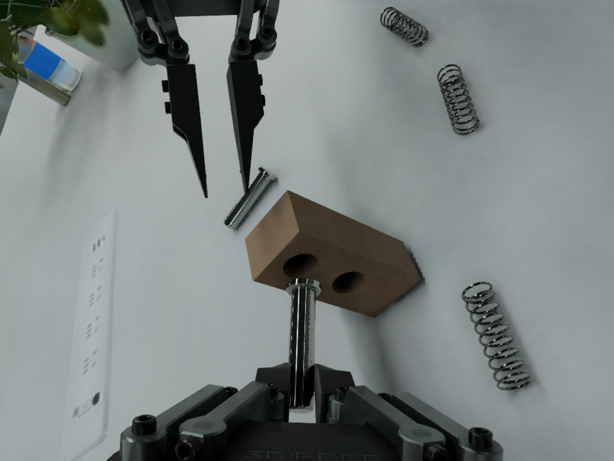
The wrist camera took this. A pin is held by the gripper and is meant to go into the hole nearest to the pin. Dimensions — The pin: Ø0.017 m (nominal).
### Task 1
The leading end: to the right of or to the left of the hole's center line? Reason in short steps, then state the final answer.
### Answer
Leading end at (303, 284), hole at (301, 266)
Gap along the axis ≈ 10.1 mm
Pushed straight in, it lands at (299, 269)
Its miss has a component of 2.1 px to the left
Scale that way ≈ 2.03 px/mm
Offset = 2.1 / 2.03 = 1.0 mm
=> left

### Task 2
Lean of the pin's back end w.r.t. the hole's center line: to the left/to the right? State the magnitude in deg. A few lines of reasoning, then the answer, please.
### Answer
Leading end at (303, 284)
50 mm back along its center line: (300, 391)
If it were straight, that would be at (329, 378)
The difference has a component of 31.7 px to the left
At about 2.37 px/mm, that's 31.7 / 2.37 = 13.4 mm
Its back end leans asin(13.4 / 50) = 16° that way, so its leading end points to the right
=> left, 16°

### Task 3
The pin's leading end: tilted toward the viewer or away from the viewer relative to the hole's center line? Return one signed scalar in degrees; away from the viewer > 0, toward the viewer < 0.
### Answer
-11

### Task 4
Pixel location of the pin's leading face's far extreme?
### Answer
(306, 292)

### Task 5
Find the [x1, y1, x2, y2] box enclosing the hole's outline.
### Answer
[283, 253, 318, 278]

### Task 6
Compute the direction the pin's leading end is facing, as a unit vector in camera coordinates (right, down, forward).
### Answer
[0.03, -0.86, 0.51]

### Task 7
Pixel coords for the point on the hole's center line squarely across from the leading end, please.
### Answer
(305, 282)
